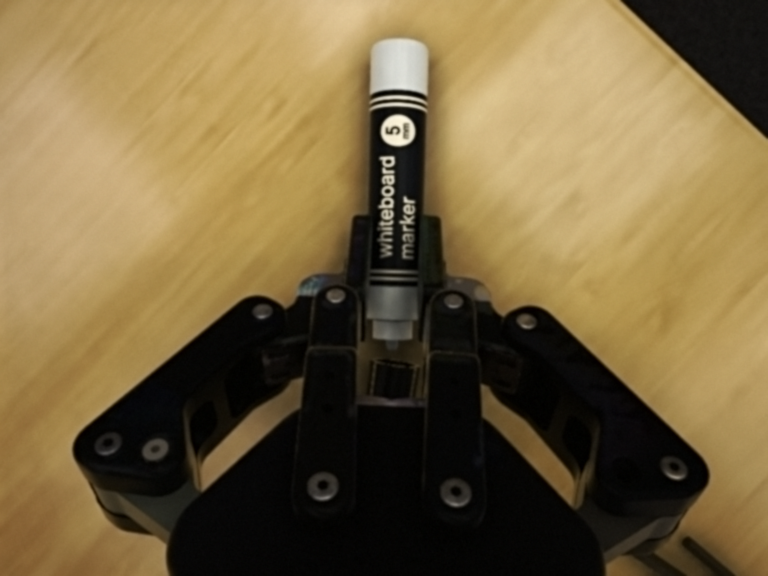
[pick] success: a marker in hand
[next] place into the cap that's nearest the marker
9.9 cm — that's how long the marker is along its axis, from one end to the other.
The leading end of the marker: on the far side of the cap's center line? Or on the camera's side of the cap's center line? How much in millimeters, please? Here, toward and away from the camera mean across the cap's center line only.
Can't tell exactly from this view: somewhere between 0.0 mm and 11.0 mm to the far side. A closer look or another angle would help.
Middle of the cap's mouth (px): [395, 362]
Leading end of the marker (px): [392, 350]
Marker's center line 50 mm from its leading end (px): [395, 198]
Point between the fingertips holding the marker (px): [395, 237]
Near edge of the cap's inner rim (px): [394, 365]
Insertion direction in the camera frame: [-0.14, 0.99, 0.01]
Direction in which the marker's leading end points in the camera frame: [-0.03, 1.00, 0.01]
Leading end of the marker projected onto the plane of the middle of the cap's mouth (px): [390, 361]
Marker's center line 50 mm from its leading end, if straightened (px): [413, 200]
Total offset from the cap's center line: 2.3 mm
